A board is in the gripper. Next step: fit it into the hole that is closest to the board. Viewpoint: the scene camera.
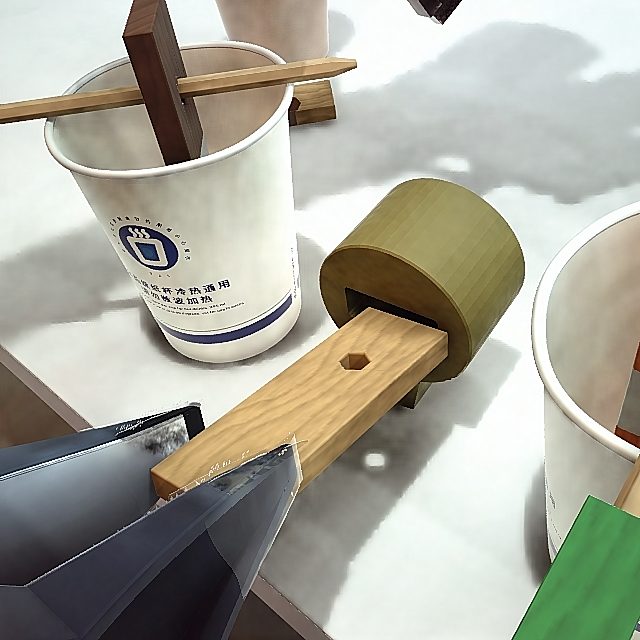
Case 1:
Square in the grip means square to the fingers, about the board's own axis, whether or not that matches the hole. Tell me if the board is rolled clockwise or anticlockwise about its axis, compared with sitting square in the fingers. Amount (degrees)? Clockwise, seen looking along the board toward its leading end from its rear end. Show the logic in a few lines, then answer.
Across its leading end, its midline runs from (369, 317) to (448, 344)
Square in the fingers, that would run from (369, 322) to (448, 339)
So it's rolled about 7° clockwise
So: 7 degrees clockwise
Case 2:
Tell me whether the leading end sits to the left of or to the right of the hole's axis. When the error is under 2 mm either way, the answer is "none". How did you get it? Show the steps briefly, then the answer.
Leading end at (407, 330), hole at (390, 318)
Gap along the axis ≈ 1.5 mm
Pushed straight in, it lands at (410, 326)
Its miss has a component of 20.5 px to the right
Scale that way ≈ 3.61 px/mm
Offset = 20.5 / 3.61 = 5.7 mm
So: Right
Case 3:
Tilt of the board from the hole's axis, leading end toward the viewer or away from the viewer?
Away
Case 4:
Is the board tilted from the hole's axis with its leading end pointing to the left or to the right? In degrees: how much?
9 degrees right
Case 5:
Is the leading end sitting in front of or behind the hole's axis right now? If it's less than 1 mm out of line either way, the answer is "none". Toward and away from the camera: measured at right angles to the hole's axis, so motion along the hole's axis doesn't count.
In front
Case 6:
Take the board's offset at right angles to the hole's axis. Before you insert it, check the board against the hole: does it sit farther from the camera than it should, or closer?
Closer
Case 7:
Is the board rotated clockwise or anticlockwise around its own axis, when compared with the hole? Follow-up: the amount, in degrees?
6 degrees anticlockwise
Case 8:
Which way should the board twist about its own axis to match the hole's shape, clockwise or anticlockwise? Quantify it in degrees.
6 degrees clockwise
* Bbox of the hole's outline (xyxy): [344, 286, 438, 351]
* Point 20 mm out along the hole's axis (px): (351, 366)
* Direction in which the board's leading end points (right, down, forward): [0.63, -0.45, 0.63]
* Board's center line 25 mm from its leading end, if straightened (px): (357, 392)
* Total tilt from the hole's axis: 13 degrees
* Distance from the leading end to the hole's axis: 6.3 mm
